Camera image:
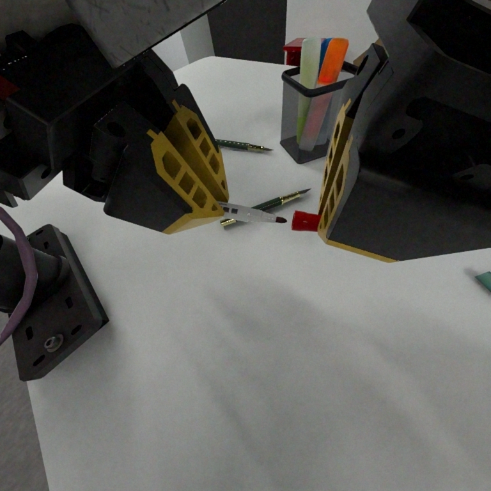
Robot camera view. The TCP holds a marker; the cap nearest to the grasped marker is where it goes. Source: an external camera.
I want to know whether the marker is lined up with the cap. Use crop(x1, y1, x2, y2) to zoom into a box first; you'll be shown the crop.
crop(230, 180, 330, 280)
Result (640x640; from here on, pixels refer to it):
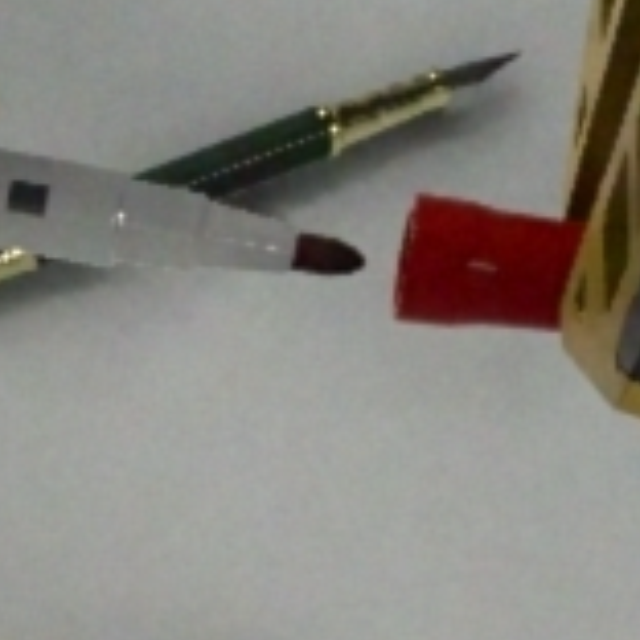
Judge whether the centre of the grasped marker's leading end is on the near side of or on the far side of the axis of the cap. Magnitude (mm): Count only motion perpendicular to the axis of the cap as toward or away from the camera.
Hard to tell from this view: probably between 6.0 mm to the near side and 20.0 mm to the far side. A closer look or another angle would help.
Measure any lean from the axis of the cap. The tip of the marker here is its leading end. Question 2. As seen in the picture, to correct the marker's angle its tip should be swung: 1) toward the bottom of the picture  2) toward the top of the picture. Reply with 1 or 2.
2
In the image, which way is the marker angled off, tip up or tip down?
Tip down
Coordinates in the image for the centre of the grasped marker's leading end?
(365, 263)
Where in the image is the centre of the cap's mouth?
(403, 257)
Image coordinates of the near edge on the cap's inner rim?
(406, 257)
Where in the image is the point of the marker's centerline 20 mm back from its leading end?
(196, 233)
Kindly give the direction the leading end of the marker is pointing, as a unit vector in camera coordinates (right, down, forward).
[0.98, 0.19, -0.07]
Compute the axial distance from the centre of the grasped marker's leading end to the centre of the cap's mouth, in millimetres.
3.5 mm
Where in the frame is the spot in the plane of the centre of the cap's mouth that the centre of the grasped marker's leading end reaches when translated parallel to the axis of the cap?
(395, 267)
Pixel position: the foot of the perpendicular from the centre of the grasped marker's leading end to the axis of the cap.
(370, 253)
